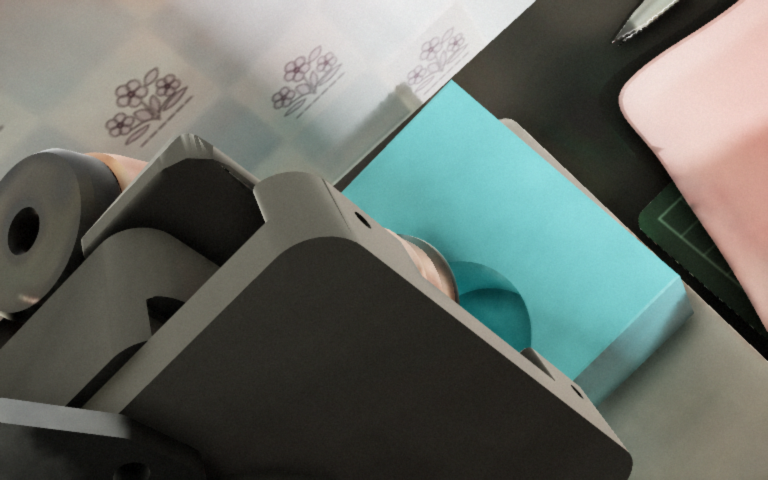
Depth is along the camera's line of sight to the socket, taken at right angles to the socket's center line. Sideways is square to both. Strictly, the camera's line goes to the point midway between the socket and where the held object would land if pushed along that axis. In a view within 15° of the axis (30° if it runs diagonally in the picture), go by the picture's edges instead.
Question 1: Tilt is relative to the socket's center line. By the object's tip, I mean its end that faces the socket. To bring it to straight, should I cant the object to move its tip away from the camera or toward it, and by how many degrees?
Tip away from the camera, 5°

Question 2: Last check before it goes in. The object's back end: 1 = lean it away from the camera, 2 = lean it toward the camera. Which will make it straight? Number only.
2

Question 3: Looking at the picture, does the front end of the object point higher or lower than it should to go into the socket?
higher

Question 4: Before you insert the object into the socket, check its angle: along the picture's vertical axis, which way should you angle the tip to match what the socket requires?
Down

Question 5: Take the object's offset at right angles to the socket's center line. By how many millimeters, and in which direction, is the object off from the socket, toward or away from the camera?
17.5 mm away from the camera

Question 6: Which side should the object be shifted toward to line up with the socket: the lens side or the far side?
the lens side

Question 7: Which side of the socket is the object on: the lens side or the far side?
the far side
